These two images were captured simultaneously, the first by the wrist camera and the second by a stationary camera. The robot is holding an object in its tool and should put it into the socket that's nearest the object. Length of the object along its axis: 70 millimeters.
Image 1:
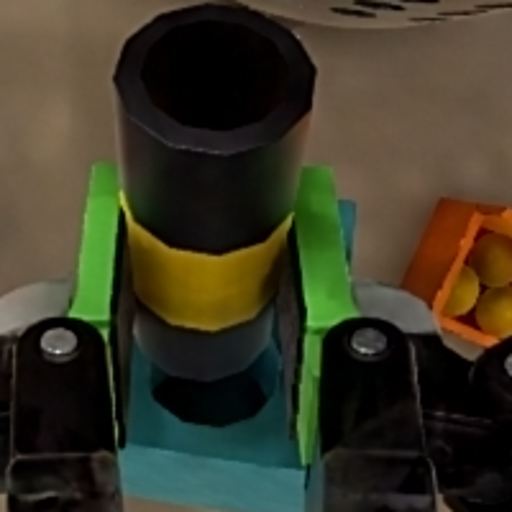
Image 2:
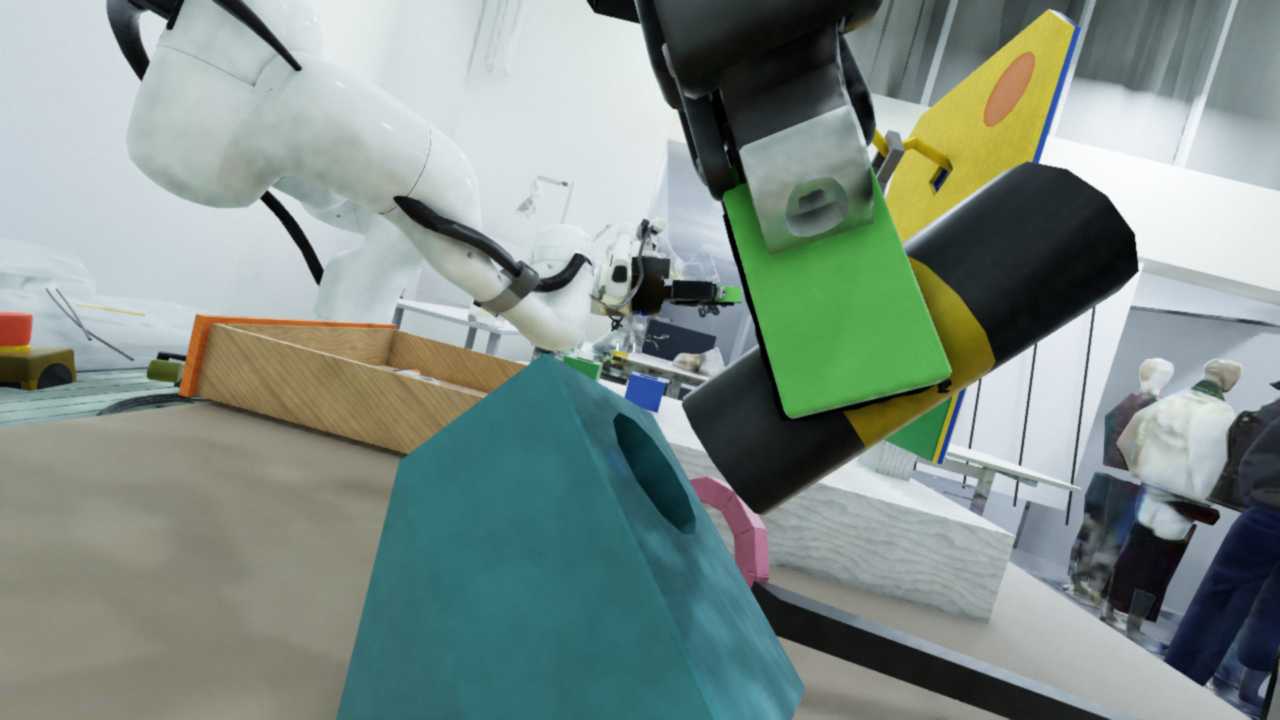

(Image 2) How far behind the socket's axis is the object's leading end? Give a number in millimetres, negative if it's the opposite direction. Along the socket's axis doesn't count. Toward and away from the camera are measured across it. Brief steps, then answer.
Image 2: leading end at (721, 454), socket at (655, 471)
Image 1: leading end at (201, 318), socket at (212, 364)
Let g be the gap along the axis, d the offset away from image 2's camera, and s the offset downward in image 2
s ≈ 4.2 mm
In image 2 it looks 12.3 mm out along the axis: 0.97 g + 0.26 d - 0.01 s = 12.3
In image 1 it looks -2.6 mm across the axis (right is positive): -0.98 d - 0.19 s = -2.6
Solving: g = 12.2 mm, d = 1.8 mm
Answer: 1.8
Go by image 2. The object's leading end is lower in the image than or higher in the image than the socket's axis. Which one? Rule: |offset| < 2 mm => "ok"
lower
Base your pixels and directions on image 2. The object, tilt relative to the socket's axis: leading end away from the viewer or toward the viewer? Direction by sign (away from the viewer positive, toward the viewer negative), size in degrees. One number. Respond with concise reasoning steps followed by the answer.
If it were straight, the object would be seen about 82° from end-on
It's seen about 82° from end-on
Its rear end leans 82 - 82 = 0°
Answer: 0
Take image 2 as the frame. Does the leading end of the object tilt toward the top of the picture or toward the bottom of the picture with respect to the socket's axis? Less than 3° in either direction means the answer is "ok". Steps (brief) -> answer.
Leading end at (721, 454)
50 mm back along its center line: (954, 298)
If it were straight, that would be at (956, 301)
The difference has a component of 3.1 px toward the top of the picture
At about 5.88 px/mm, that's 3.1 / 5.88 = 0.5 mm
Its rear end leans asin(0.5 / 50) = 1° that way, so its leading end points toward the bottom of the picture
Answer: ok
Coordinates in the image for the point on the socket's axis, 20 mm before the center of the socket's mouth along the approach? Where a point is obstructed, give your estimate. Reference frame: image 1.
(215, 318)
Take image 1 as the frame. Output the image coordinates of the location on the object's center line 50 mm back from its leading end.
(210, 163)
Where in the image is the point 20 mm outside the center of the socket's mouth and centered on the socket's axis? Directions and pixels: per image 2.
(741, 414)
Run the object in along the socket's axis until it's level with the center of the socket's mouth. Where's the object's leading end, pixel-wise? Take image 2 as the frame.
(669, 488)
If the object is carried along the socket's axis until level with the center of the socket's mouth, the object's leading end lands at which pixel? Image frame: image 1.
(200, 346)
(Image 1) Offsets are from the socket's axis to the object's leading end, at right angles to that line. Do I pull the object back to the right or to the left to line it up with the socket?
right
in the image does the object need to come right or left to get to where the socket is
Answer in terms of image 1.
right
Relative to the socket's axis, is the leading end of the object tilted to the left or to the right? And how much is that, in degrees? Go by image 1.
0°
